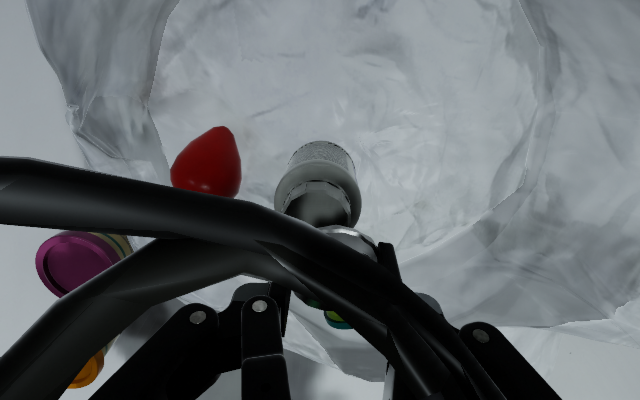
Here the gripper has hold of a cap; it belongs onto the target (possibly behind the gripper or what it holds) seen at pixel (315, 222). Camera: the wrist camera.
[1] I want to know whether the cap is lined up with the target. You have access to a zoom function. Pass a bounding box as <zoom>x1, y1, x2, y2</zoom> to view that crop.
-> <zoom>220, 150, 420, 350</zoom>
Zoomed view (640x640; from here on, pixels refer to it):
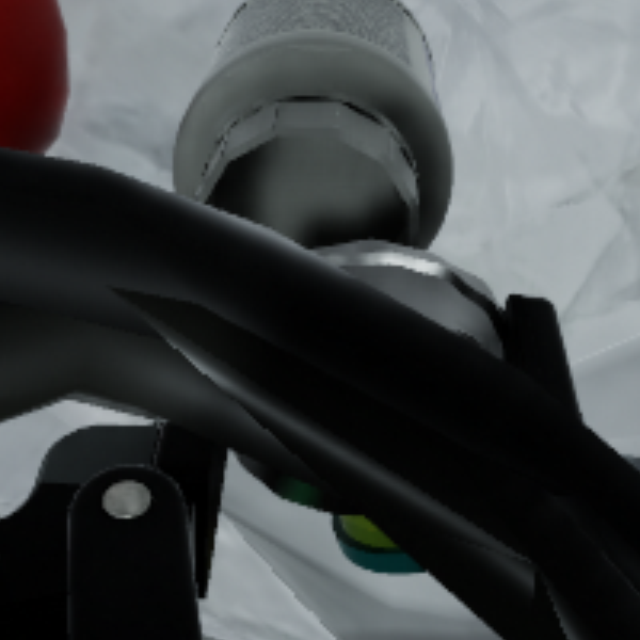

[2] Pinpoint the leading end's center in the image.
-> (369, 347)

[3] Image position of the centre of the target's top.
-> (305, 232)

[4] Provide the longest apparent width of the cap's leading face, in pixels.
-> 282

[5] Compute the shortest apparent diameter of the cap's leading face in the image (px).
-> 198

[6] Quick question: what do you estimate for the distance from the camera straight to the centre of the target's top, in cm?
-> 16.2 cm

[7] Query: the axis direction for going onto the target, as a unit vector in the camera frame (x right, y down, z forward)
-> [0.04, -0.36, 0.93]

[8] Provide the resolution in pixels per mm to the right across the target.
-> 6.8

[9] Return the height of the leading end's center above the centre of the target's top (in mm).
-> 11

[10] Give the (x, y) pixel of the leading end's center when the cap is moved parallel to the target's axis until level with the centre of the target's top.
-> (368, 309)

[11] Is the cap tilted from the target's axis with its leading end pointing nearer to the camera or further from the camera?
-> nearer

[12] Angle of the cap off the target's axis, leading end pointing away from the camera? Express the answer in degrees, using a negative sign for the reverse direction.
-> -16

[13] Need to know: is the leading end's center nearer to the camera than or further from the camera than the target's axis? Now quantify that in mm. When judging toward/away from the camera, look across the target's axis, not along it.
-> 12 mm further

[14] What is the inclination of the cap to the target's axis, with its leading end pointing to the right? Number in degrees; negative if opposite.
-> 1

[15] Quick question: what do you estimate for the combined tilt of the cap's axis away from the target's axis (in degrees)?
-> 16
